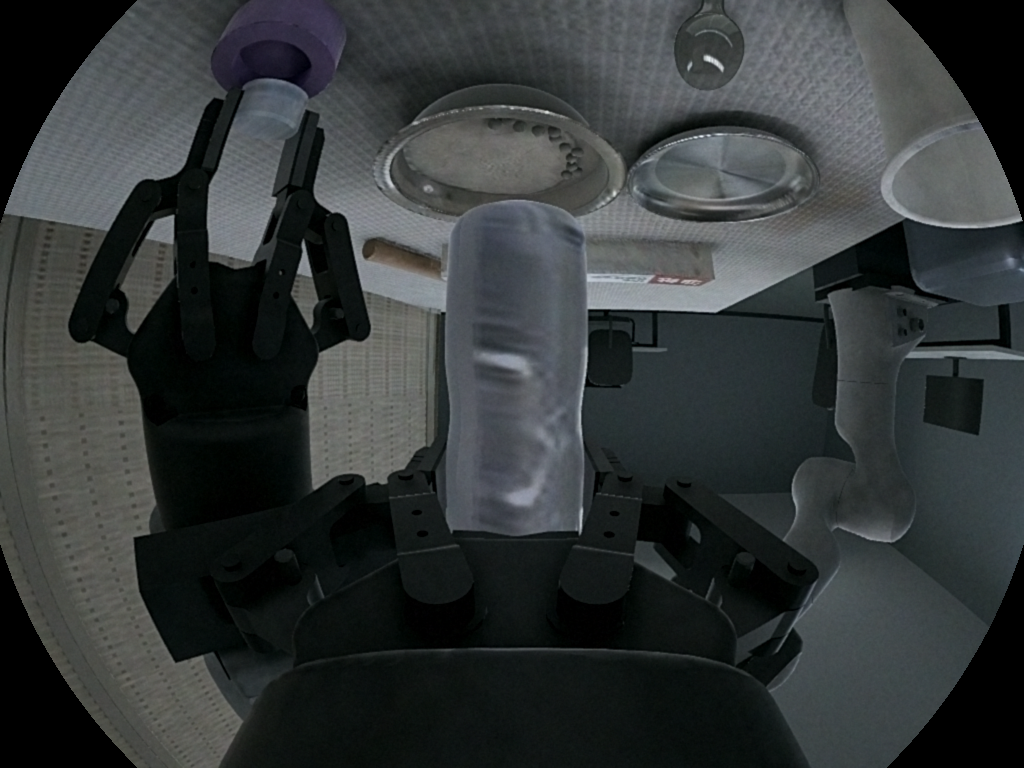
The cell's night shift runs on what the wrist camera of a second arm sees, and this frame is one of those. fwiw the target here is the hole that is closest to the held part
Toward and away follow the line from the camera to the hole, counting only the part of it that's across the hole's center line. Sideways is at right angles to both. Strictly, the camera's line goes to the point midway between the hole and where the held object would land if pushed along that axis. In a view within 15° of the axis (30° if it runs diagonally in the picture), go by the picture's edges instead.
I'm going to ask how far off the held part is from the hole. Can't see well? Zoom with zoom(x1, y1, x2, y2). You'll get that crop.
zoom(190, 0, 370, 180)
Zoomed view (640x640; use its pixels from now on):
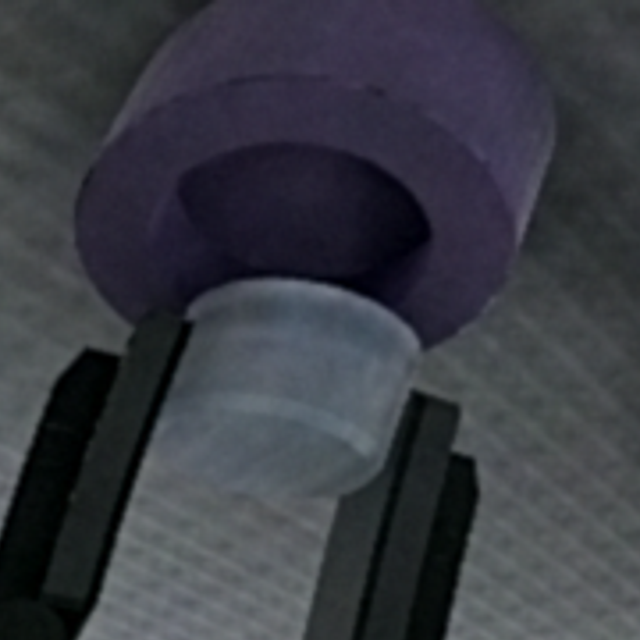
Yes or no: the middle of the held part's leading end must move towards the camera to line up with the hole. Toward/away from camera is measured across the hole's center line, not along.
yes
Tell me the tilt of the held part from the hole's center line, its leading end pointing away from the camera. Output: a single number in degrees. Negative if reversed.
-13
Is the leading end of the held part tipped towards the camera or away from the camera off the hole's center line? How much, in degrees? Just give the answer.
towards, 13°
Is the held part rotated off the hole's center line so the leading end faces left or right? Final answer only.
right
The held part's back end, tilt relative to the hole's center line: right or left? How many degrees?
left, 2°
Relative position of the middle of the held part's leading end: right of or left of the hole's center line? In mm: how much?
right, 6.1 mm
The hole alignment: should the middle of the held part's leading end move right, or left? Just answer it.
left
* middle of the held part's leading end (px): (303, 338)
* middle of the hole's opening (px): (288, 244)
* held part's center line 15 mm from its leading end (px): (263, 445)
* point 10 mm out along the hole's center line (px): (263, 306)
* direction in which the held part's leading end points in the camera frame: [0.19, -0.96, -0.20]
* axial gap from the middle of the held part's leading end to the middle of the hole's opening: 3.4 mm
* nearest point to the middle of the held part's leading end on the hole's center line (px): (280, 265)
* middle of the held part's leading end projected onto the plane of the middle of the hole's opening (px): (310, 318)
